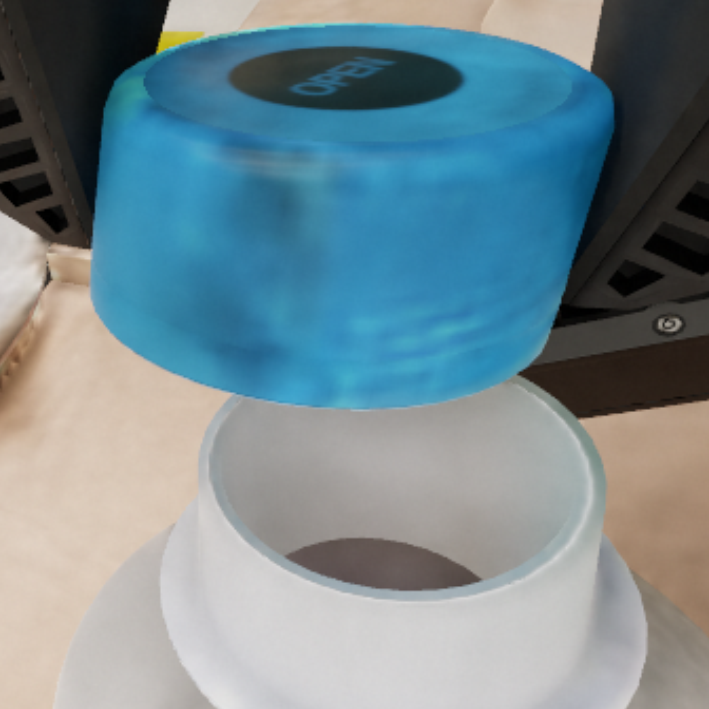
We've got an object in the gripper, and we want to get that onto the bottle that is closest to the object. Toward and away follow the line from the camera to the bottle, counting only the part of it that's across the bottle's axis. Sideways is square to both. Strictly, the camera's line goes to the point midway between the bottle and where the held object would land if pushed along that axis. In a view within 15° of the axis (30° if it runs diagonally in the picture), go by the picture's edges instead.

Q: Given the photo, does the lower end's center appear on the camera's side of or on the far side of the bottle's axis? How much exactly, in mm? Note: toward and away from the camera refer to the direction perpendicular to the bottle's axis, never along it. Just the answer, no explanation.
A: 11 mm to the far side
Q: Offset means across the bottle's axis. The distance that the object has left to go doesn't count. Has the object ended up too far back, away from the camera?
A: Yes
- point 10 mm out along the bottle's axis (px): (389, 365)
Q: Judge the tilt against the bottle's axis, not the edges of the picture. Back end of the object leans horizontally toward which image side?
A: Right
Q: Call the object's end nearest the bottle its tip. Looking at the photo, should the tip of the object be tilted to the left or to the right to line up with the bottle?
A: To the right.
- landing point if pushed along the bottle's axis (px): (301, 360)
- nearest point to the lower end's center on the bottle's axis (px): (387, 398)
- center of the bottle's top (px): (384, 463)
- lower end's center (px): (299, 297)
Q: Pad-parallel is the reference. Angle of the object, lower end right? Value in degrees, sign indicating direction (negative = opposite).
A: -0.1
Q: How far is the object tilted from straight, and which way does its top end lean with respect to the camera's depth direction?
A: 13.5 degrees, top end away from the camera
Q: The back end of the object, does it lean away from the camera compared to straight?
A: Yes
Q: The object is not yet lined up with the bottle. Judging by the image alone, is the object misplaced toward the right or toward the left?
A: Toward the left
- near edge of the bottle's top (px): (388, 613)
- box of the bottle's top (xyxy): [197, 344, 609, 613]
